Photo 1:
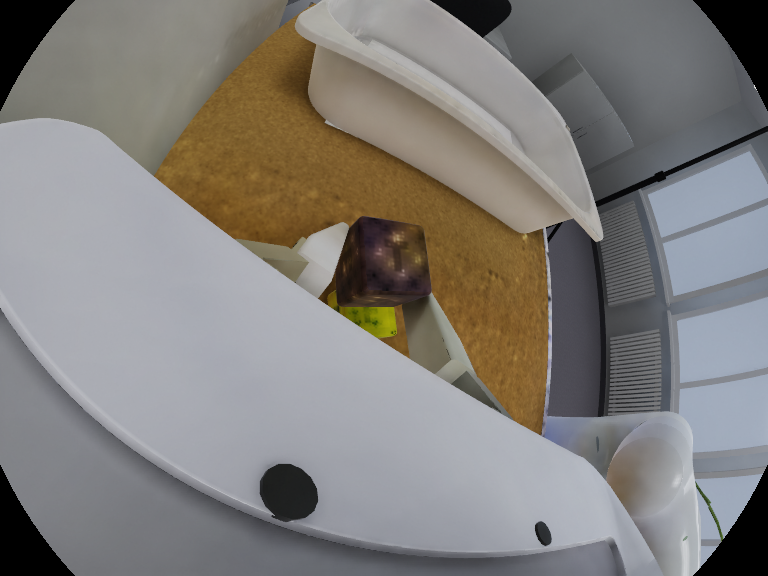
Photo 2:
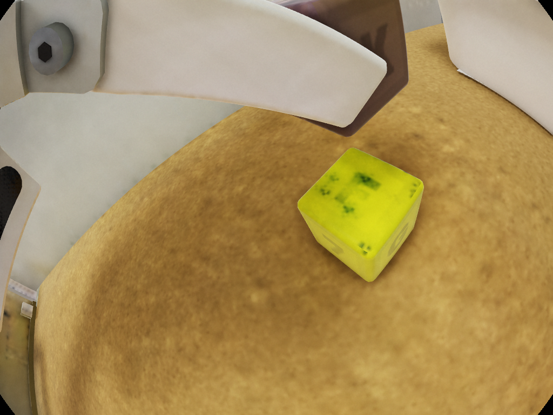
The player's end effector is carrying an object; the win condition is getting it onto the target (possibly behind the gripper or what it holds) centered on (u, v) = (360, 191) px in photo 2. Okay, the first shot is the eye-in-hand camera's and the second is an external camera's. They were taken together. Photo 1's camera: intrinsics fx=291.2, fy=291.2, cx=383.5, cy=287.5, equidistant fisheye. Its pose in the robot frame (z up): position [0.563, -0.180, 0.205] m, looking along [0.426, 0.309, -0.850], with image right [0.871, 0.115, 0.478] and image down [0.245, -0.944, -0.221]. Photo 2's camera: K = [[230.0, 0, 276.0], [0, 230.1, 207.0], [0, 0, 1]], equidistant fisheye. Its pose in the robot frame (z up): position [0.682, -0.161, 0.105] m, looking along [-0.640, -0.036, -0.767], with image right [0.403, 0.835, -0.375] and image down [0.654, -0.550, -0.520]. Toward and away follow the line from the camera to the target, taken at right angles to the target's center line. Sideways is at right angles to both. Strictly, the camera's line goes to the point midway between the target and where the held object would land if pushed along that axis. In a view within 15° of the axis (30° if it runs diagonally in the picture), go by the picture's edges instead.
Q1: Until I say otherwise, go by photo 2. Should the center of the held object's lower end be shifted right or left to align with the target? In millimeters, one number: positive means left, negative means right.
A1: -0.1

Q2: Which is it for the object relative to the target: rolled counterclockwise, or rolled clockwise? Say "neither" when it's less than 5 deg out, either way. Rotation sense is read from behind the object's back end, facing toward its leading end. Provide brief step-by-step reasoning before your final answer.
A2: Across its leading end, its midline runs from (305, 123) to (368, 74)
Matched to the target, that would run from (306, 124) to (367, 73)
So it's rolled about 2° clockwise
Answer: neither

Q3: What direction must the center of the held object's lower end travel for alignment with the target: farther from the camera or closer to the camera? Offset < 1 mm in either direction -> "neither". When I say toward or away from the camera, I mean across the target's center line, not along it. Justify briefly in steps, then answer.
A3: Photo 2: leading end at (340, 95), target at (360, 191)
Photo 1: leading end at (364, 275), target at (372, 310)
Let g be the gap along the axis, d the offset away from photo 2's camera, and s the offset to the right in photo 2
s ≈ -0.1 mm
In photo 2 it looks 33.4 mm out along the axis: 0.58 g + 0.81 d = 33.4
In photo 1 it looks 2.4 mm out along the axis: 0.47 g - 0.43 d + 0.77 s = 2.4
Solving: g = 26.0 mm, d = 22.6 mm
Answer: Closer

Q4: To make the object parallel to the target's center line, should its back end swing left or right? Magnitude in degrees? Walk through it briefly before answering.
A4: Leading end at (340, 95)
30 mm back along its center line: (315, 13)
If it were straight, that would be at (315, 13)
The difference has a component of 0.4 px right
At about 3.51 px/mm, that's 0.4 / 3.51 = 0.1 mm
Its back end leans asin(0.1 / 30) = 0° that way
Answer: 0 deg

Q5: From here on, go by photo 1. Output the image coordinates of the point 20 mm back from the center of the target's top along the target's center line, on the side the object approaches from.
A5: (386, 304)

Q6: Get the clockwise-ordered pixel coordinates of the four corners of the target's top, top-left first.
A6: (344, 283), (391, 283), (398, 334), (349, 339)

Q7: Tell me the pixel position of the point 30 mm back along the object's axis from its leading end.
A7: (391, 259)

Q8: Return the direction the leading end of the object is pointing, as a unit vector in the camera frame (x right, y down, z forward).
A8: [-0.48, 0.22, 0.85]

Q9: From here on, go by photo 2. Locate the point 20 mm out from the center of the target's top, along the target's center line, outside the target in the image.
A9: (353, 151)

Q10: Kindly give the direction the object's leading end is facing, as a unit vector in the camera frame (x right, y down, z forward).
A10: [0.37, 0.52, 0.77]

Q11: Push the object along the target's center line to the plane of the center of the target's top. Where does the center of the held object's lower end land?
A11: (352, 147)

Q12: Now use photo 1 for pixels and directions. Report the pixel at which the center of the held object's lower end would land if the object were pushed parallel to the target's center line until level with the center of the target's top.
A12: (347, 286)
